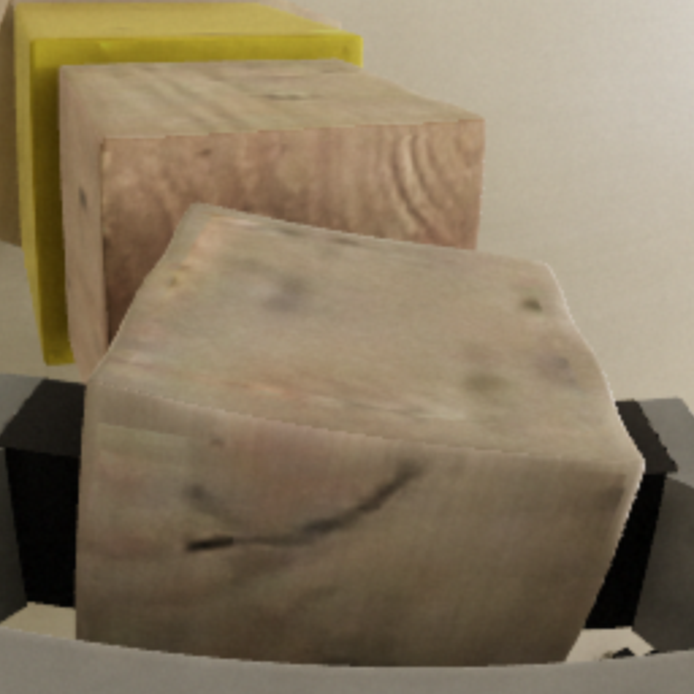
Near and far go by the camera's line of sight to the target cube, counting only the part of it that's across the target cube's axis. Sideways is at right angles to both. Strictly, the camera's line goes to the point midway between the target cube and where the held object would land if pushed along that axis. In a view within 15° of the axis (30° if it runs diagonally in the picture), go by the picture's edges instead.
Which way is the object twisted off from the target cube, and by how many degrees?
Clockwise, 7.5°

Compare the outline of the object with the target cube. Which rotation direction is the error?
Clockwise

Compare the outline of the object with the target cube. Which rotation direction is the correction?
Counterclockwise

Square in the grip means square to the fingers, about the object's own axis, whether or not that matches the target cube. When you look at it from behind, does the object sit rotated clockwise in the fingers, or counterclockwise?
clockwise

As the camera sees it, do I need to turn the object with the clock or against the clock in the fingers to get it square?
against

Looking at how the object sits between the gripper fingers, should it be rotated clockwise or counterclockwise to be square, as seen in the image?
Counterclockwise

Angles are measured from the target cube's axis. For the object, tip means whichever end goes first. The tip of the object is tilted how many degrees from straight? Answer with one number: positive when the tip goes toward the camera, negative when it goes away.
-14.6°

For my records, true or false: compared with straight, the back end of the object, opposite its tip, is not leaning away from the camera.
True

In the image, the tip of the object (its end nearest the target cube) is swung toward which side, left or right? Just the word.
right

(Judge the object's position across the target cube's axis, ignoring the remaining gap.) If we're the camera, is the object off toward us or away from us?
away from us
